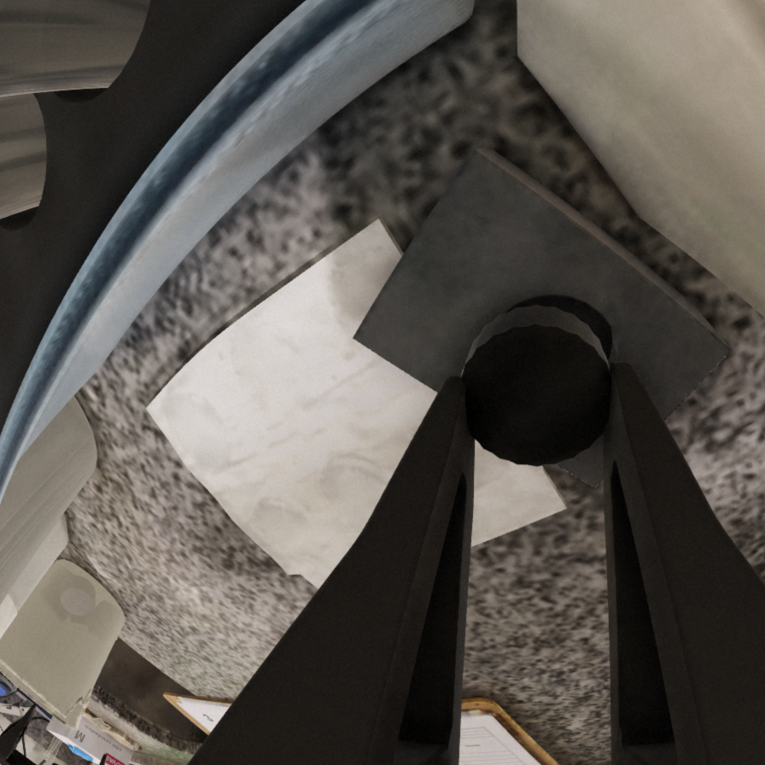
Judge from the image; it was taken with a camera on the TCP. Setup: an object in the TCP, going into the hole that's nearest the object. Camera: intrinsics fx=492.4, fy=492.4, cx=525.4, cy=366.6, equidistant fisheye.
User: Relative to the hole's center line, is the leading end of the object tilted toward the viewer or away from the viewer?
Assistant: away
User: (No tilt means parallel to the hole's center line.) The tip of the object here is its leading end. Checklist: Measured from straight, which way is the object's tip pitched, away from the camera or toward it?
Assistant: The tip is pitched 3.7° away from the camera.
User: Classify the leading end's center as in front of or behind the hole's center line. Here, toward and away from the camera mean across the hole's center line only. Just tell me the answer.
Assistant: in front
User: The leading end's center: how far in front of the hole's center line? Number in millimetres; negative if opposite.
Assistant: 2.8
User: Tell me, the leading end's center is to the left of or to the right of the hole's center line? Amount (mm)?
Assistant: 3.0 mm left
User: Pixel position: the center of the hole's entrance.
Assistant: (551, 358)
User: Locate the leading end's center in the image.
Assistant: (536, 370)
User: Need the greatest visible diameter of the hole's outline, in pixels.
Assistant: 133
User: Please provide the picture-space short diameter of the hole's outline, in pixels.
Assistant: 120
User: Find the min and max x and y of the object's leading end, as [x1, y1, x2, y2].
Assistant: [467, 303, 606, 431]
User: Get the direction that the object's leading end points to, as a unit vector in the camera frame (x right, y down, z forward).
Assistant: [0.02, -0.39, 0.92]
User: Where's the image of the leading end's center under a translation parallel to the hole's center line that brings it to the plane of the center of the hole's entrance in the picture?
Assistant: (536, 346)
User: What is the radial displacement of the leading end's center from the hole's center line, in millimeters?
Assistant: 4.1
